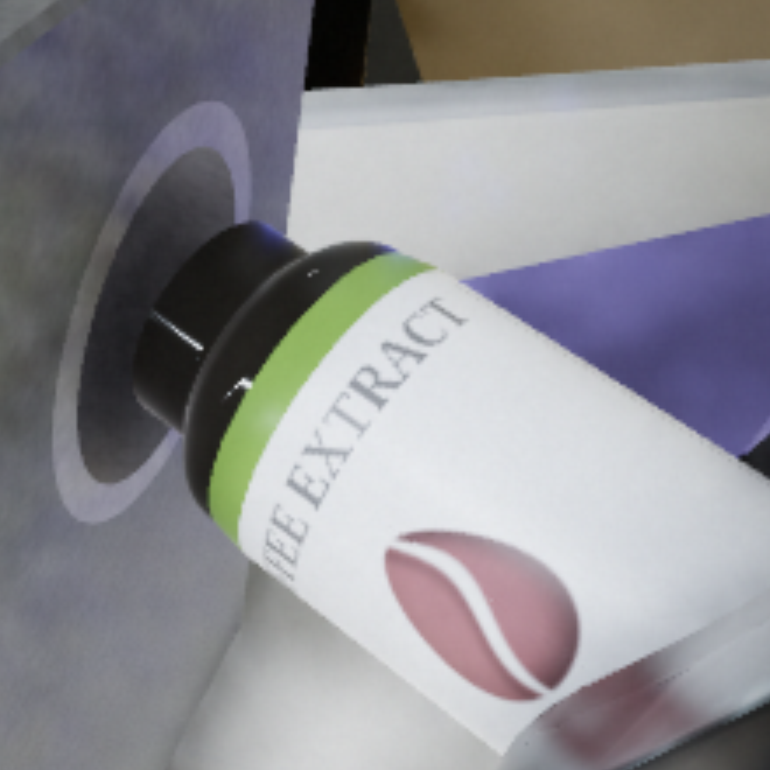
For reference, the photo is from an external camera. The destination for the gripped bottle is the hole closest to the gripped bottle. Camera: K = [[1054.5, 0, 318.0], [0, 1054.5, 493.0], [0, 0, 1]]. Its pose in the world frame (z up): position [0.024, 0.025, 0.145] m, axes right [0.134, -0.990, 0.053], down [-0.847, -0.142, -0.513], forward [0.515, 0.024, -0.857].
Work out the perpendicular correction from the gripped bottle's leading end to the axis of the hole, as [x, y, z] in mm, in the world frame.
[0.0, 0.0, -2.0]
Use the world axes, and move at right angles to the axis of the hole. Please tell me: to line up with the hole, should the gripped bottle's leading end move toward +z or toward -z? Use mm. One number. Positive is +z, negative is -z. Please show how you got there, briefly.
Move toward the bottom of the picture ≈ 1.2 mm, along [-0.78, 0.19, -0.59]
Move further from the camera ≈ 1.6 mm, along [0.58, -0.14, -0.80]
z: 1.2 × -0.59 + 1.6 × -0.8 = -2.0 mm
Answer: -2.0
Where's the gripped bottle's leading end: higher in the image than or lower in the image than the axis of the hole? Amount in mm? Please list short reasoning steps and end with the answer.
Leading end at (210, 319), hole at (164, 321)
Gap along the axis ≈ 3.8 mm
Pushed straight in, it lands at (162, 303)
Its miss has a component of 16.8 px toward the top of the picture
Scale that way ≈ 13.49 px/mm
Offset = 16.8 / 13.49 = 1.2 mm
Answer: higher, 1.2 mm
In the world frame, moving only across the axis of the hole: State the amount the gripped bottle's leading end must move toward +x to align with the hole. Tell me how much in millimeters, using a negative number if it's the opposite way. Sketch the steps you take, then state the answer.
Move toward the bottom of the picture ≈ 1.2 mm, along [-0.78, 0.19, -0.59]
Move further from the camera ≈ 1.6 mm, along [0.58, -0.14, -0.80]
x: 1.2 × -0.78 + 1.6 × 0.58 = 0.0 mm
Answer: 0.0
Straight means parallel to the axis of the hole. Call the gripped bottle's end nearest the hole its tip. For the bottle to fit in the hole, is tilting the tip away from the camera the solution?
No
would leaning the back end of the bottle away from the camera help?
yes
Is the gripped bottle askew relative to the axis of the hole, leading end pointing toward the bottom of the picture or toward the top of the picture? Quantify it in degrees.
up, 15 degrees
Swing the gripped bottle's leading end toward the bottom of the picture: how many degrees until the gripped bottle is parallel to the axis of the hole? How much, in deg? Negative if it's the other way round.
+15
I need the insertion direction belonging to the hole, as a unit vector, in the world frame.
[0.24, 0.97, 0.00]
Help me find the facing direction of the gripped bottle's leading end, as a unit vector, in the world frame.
[0.53, 0.85, 0.01]
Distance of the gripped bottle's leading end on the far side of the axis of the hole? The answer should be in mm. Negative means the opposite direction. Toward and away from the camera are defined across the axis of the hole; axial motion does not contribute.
-1.6
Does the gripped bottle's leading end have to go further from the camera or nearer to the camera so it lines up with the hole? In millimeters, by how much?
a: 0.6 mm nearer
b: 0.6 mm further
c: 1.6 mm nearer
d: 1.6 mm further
d
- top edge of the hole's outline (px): (219, 152)
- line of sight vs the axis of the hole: 71 degrees
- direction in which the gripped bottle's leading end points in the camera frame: [-0.77, -0.57, 0.29]
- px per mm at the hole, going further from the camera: 4.5
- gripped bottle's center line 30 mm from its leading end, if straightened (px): (606, 458)
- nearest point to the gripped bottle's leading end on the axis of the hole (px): (210, 338)
